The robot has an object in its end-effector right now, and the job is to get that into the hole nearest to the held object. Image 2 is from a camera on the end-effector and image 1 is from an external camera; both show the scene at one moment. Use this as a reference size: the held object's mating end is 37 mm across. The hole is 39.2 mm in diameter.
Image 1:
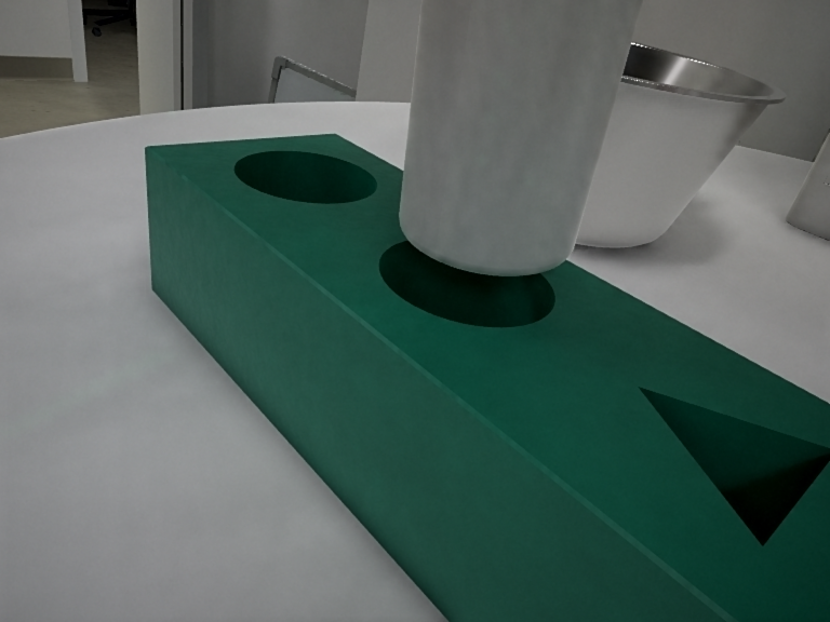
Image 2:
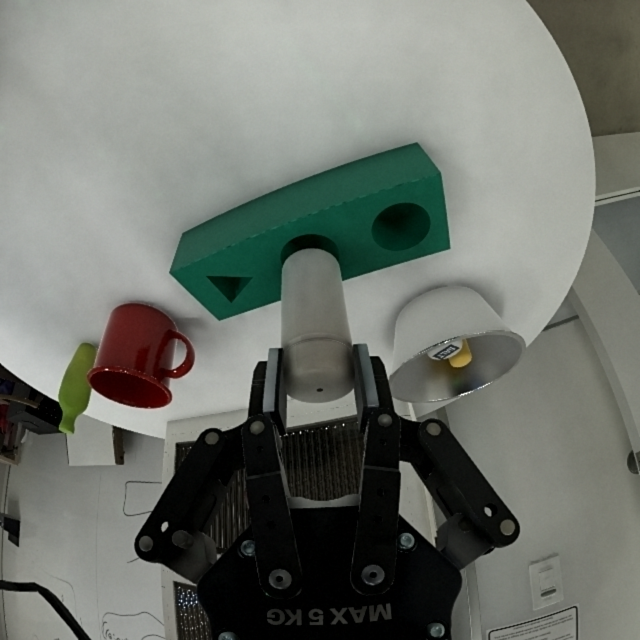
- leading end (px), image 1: [484, 237]
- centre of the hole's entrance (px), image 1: [467, 277]
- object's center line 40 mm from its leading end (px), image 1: [523, 34]
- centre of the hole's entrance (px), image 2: [309, 257]
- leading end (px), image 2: [310, 269]
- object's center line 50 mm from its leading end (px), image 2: [315, 330]
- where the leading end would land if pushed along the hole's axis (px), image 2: [309, 259]
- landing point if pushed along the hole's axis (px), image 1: [474, 277]
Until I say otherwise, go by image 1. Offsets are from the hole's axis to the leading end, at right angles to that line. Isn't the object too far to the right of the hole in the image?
Yes
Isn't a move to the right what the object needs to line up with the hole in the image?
No
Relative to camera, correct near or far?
Near
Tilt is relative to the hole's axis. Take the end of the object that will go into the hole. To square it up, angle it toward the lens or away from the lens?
Toward the lens
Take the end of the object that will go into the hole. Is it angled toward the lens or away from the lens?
Away from the lens
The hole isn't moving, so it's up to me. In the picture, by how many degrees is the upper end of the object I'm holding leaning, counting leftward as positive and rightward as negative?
3°
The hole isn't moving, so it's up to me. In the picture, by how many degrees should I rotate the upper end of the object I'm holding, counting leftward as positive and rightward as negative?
-3°
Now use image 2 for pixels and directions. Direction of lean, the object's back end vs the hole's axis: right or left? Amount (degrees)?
0 deg
